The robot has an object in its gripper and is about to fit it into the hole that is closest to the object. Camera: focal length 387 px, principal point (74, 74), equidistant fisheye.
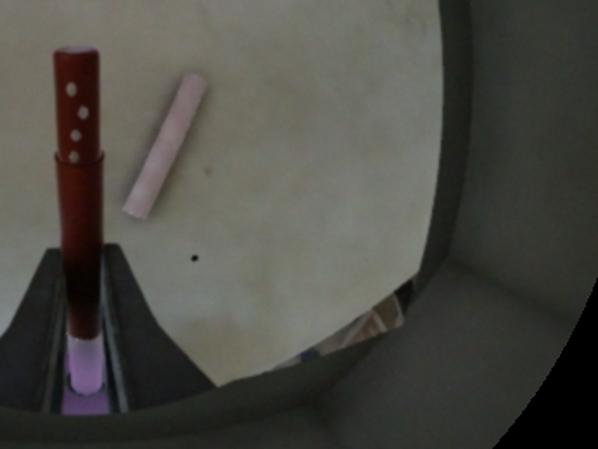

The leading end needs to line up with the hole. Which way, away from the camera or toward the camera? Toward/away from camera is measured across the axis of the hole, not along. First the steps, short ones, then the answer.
Leading end at (86, 383), hole at (86, 379)
Gap along the axis ≈ 0.2 mm
Pushed straight in, it lands at (86, 383)
Its miss has a component of 4.2 px toward the camera
Scale that way ≈ 2.08 px/mm
Offset = 4.2 / 2.08 = 2.0 mm
Answer: Away
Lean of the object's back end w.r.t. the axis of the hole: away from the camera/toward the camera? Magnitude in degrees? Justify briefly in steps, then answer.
If it were straight, the object would be seen about 27° from end-on
It's seen about 28° from end-on
Its back end leans 28 - 27 = 1° away from the camera, so its leading end points toward the camera
Answer: 1° away
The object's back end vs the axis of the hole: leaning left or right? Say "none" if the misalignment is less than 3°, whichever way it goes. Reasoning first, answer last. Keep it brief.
Leading end at (86, 383)
50 mm back along its center line: (84, 310)
If it were straight, that would be at (82, 312)
The difference has a component of 1.6 px right
At about 3.37 px/mm, that's 1.6 / 3.37 = 0.5 mm
Its back end leans asin(0.5 / 50) = 1° that way, so its leading end points left
Answer: none
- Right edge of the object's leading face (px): (101, 382)
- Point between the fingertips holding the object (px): (82, 258)
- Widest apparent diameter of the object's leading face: 30 px
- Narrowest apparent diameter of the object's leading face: 24 px
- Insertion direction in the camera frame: [0.04, 0.95, 0.30]
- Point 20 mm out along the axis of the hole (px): (84, 355)
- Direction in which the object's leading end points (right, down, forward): [0.03, 0.96, 0.29]
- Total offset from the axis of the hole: 2.0 mm
